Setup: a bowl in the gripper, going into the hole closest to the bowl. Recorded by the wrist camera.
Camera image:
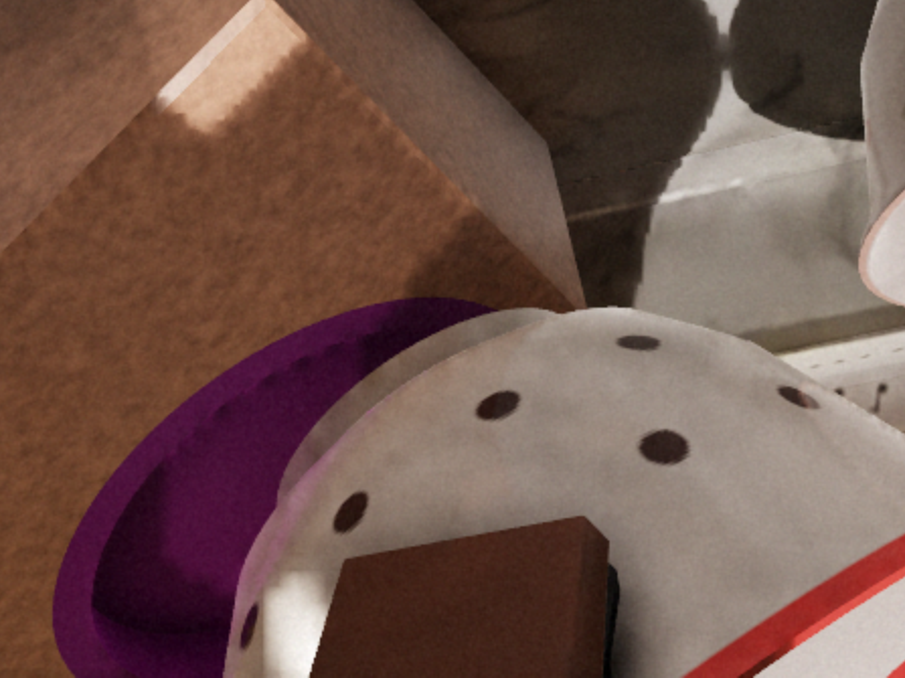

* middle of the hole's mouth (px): (327, 515)
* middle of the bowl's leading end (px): (437, 434)
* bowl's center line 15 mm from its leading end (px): (488, 513)
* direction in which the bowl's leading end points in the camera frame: [-0.50, -0.63, 0.59]
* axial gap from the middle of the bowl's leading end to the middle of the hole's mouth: 6.3 mm
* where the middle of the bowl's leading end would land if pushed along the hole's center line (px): (416, 407)
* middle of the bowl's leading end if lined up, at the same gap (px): (346, 545)
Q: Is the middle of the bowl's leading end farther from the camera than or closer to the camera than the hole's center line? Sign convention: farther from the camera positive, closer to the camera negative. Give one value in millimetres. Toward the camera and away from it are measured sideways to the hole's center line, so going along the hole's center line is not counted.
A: -9.6
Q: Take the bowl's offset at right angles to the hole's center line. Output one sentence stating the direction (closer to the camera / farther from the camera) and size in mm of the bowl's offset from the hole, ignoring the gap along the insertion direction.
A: The bowl is 9.6 mm closer to the camera.
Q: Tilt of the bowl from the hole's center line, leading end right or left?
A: right
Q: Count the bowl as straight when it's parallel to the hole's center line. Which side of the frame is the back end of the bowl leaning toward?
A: Left
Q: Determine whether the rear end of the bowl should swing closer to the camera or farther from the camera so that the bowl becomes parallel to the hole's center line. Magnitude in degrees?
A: closer, 6°
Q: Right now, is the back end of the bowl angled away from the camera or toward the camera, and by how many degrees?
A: Away from the camera, 6 degrees
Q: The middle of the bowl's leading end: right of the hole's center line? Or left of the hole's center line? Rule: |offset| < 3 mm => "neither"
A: right
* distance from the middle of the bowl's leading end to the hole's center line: 23.2 mm
